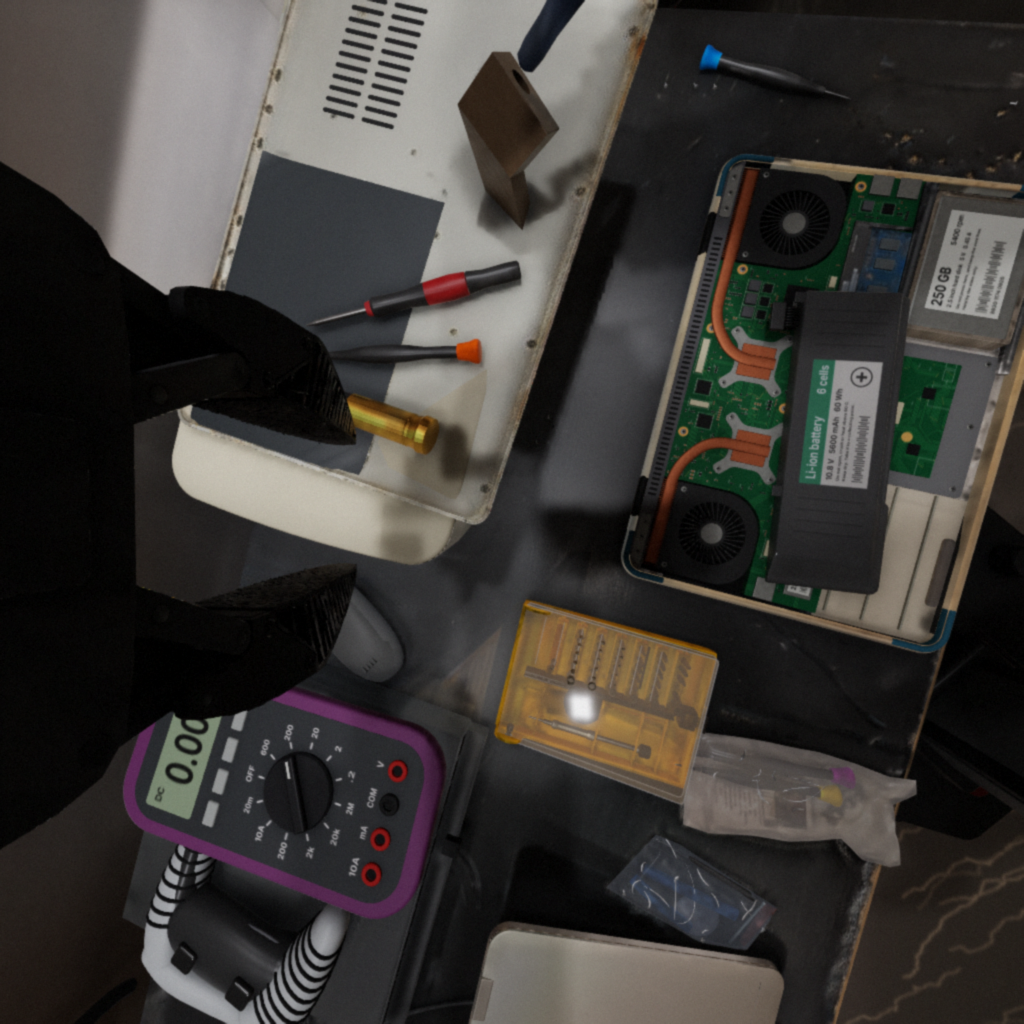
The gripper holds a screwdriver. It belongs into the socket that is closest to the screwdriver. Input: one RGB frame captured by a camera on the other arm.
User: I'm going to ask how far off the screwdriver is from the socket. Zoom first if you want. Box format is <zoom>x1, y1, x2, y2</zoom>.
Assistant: <zoom>470, 0, 590, 120</zoom>
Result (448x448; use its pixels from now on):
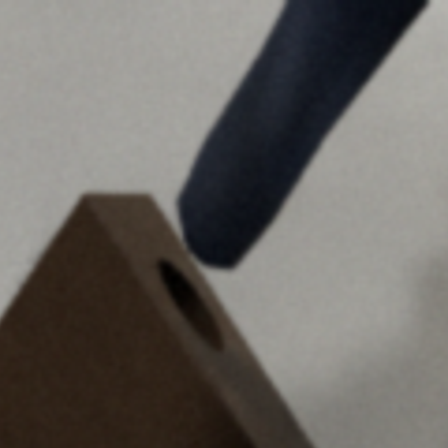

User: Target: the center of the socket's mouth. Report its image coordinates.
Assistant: (191, 305)

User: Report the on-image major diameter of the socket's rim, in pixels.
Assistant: 111 px

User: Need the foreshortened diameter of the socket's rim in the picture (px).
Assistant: 25 px

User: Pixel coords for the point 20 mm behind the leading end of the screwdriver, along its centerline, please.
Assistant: (308, 71)

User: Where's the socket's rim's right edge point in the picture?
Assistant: (224, 350)

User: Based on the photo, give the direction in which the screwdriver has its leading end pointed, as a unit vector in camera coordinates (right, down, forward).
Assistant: [-0.62, 0.31, 0.72]

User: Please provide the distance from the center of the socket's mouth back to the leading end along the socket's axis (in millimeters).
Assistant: 5.7 mm

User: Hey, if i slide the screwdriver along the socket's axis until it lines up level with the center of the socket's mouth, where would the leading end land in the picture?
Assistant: (163, 294)

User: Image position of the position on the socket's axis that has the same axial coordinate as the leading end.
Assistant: (223, 262)

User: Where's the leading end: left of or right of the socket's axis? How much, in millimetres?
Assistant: left, 3.2 mm

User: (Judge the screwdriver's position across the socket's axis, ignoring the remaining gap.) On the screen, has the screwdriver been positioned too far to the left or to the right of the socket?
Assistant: It has been positioned too far to the left.

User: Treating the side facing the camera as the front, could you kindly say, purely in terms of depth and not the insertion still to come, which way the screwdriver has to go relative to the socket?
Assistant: Toward the back

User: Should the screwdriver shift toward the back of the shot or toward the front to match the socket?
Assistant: Toward the back

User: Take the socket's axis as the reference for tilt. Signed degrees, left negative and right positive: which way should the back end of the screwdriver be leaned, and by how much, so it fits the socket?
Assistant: +4°

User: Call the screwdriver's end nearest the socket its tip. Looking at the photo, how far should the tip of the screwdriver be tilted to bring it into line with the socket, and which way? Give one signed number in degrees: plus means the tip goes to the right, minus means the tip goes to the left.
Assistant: -4°
